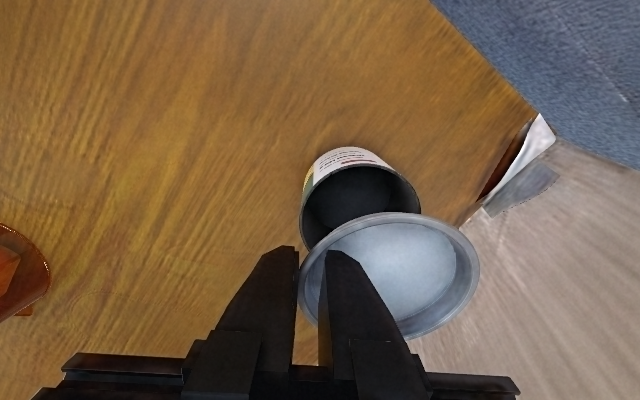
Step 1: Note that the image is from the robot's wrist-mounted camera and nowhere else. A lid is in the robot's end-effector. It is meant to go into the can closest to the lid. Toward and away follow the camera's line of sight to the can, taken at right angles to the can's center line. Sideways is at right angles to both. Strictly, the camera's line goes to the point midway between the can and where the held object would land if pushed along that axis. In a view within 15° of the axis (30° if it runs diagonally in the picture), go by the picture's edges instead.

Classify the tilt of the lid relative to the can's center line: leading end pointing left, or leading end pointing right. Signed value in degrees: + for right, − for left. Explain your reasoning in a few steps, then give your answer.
Leading end at (380, 274)
10 mm back along its center line: (387, 295)
If it were straight, that would be at (387, 292)
The difference has a component of 1.5 px left
At about 2.78 px/mm, that's 1.5 / 2.78 = 0.5 mm
Its back end leans asin(0.5 / 10) = 3° that way, so its leading end points right
Answer: +3
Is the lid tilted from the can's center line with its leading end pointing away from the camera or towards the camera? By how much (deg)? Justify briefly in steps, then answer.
If it were straight, the lid would be seen about 41° from end-on
It's seen about 48° from end-on
Its back end leans 48 - 41 = 7° away from the camera, so its leading end points towards the camera
Answer: 7° towards
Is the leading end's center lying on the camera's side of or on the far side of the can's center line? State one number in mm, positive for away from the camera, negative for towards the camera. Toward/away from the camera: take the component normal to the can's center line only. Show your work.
Leading end at (380, 274), can at (360, 223)
Gap along the axis ≈ 35.7 mm
Pushed straight in, it lands at (364, 231)
Its miss has a component of 8.9 px away from the camera
Scale that way ≈ 1.65 px/mm
Offset = 8.9 / 1.65 = 5.4 mm
Answer: +5.4
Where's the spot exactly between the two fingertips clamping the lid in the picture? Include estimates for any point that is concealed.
(309, 277)
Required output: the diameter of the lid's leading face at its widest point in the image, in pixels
152
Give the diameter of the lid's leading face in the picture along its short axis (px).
108
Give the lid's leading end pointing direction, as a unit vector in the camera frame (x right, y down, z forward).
[-0.02, -0.48, 0.88]
